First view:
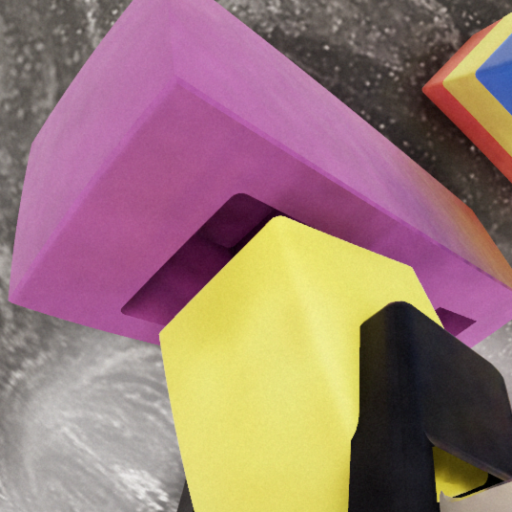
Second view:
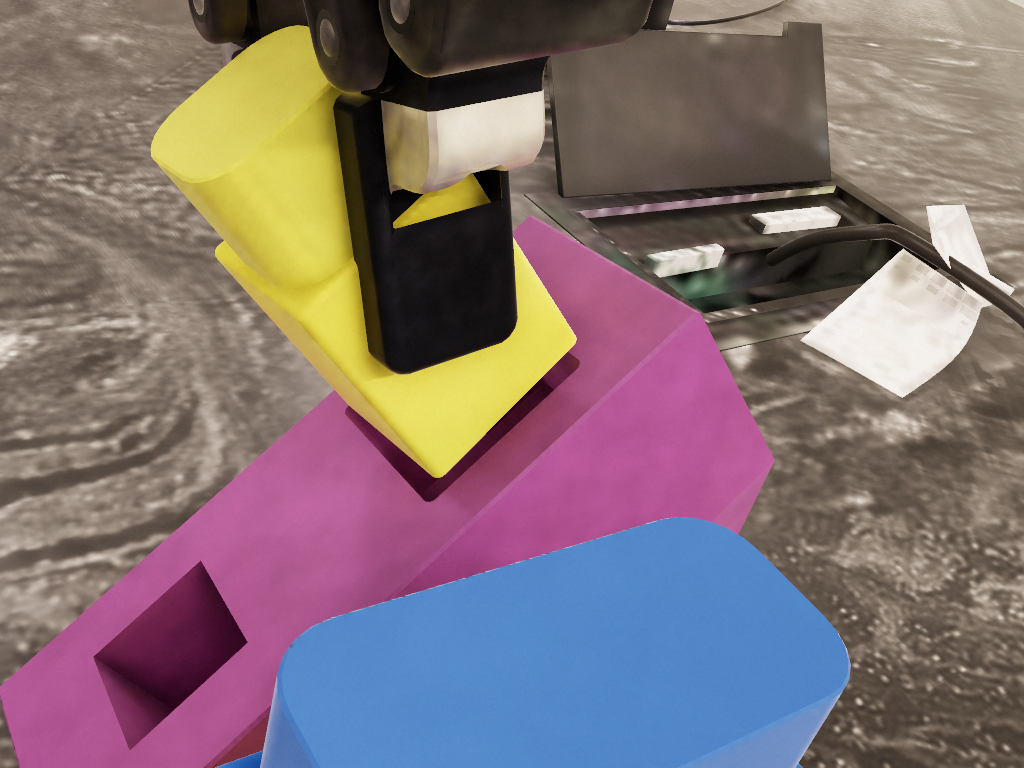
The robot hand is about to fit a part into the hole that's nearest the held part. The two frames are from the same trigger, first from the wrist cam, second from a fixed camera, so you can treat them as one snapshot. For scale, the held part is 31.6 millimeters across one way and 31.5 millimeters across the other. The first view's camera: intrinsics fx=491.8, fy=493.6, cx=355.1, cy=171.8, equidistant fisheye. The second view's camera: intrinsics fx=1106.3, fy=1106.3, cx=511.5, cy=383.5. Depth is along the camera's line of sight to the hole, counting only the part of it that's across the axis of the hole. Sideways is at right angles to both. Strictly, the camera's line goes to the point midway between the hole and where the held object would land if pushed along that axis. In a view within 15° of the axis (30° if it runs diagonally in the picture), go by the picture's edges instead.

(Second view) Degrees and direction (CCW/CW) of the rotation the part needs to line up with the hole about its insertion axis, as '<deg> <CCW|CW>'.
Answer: 3.8 CW
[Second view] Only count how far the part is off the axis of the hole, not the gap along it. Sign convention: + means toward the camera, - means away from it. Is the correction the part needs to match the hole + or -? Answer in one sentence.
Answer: The correction is -.
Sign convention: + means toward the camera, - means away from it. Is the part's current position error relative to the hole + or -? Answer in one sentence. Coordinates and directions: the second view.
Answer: The error is +.
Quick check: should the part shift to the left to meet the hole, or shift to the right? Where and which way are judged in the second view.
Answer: It should shift to the left.
